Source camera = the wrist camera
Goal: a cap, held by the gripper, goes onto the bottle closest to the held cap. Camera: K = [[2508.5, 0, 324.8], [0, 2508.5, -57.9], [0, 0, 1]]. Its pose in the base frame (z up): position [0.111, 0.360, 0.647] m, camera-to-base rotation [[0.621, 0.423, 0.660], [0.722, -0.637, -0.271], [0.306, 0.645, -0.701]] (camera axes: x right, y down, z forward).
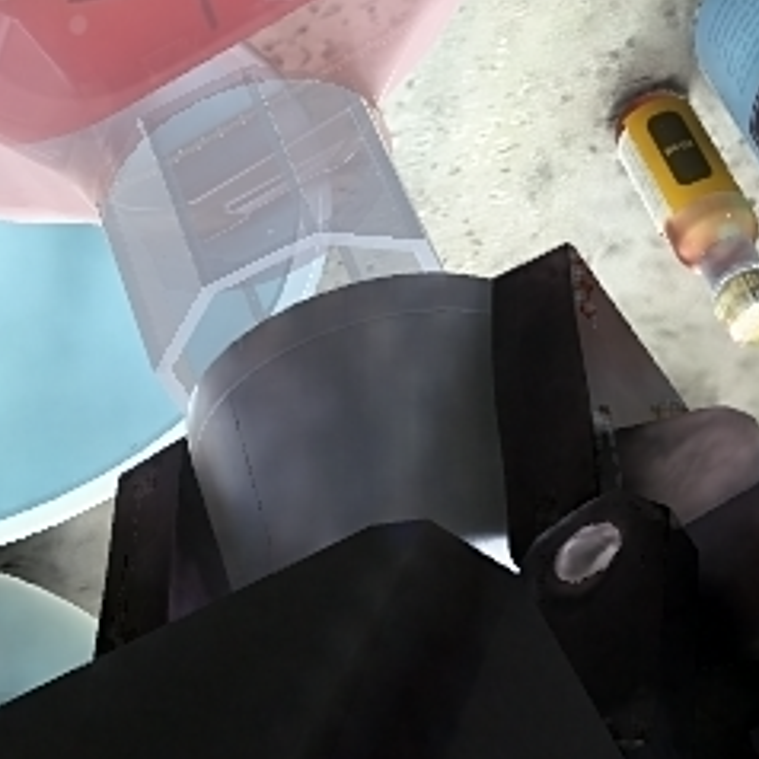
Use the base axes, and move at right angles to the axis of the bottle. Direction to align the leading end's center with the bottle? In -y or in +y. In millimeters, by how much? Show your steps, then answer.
Move right ≈ -3.5 mm, along [0.45, 0.89, 0.00]
Move away from the camera ≈ -3.4 mm, along [0.89, -0.45, 0.00]
y: -3.5 × 0.89 + -3.4 × -0.45 = -1.6 mm
Answer: -y, 1.6 mm

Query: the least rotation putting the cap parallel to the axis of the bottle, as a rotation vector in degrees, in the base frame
[-7, 0, 0]

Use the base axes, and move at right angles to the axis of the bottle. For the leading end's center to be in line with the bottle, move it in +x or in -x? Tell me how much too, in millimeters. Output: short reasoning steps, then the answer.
Move right ≈ -3.5 mm, along [0.45, 0.89, 0.00]
Move away from the camera ≈ -3.4 mm, along [0.89, -0.45, 0.00]
x: -3.5 × 0.45 + -3.4 × 0.89 = -4.6 mm
Answer: -x, 4.6 mm

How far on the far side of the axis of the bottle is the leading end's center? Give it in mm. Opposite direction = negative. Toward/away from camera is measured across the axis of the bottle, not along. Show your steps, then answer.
Leading end at (373, 387), bottle at (309, 339)
Gap along the axis ≈ 4.7 mm
Pushed straight on, it lands at (356, 346)
Its miss has a component of 23.9 px away from the camera
Scale that way ≈ 6.94 px/mm
Offset = 23.9 / 6.94 = 3.4 mm
Answer: 3.4

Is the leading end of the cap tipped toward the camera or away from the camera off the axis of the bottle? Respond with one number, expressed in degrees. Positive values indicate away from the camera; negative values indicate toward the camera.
-3

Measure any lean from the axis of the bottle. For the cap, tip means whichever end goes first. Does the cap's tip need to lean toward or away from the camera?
It needs to lean away from the camera.

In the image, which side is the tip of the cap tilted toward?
Right

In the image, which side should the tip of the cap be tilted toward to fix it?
Left

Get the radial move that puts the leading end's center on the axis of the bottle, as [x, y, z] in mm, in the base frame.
[-4.7, -1.6, 0.0]
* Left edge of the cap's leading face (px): (189, 445)
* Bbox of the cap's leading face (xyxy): [185, 270, 559, 495]
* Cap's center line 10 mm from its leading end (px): (401, 488)
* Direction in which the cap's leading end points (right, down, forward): [-0.22, -0.71, 0.67]
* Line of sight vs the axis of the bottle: 54 degrees
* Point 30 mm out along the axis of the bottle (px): (426, 634)
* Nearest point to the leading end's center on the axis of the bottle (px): (326, 382)
